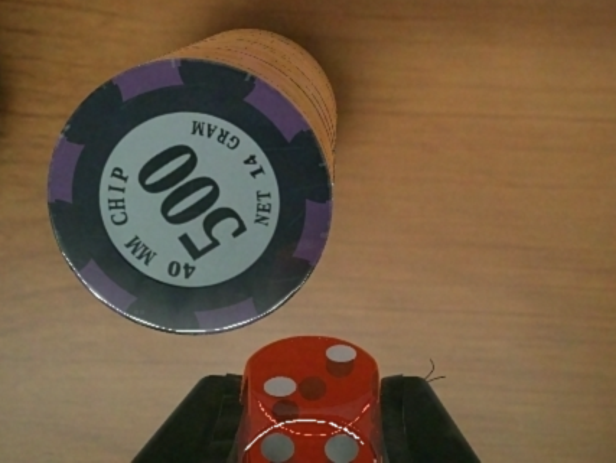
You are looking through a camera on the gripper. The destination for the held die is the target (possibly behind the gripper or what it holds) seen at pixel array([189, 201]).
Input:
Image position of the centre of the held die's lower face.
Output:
(312, 388)
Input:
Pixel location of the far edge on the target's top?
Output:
(154, 331)
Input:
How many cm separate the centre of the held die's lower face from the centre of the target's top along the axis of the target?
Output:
1.17 cm
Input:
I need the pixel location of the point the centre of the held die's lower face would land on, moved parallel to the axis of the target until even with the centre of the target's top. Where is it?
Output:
(314, 346)
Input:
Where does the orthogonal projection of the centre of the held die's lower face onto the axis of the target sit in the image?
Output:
(171, 226)
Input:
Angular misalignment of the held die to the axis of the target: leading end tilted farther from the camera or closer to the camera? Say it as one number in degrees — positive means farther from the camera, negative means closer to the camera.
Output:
-5
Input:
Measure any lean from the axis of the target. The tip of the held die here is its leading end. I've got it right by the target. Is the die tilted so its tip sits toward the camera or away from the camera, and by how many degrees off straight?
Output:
Tip toward the camera, 5°
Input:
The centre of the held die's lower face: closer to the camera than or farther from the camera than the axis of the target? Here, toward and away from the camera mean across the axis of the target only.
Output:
farther
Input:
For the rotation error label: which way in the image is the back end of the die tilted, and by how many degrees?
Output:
Right, 2°
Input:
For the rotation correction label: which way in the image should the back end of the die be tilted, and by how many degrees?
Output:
Left, 2°
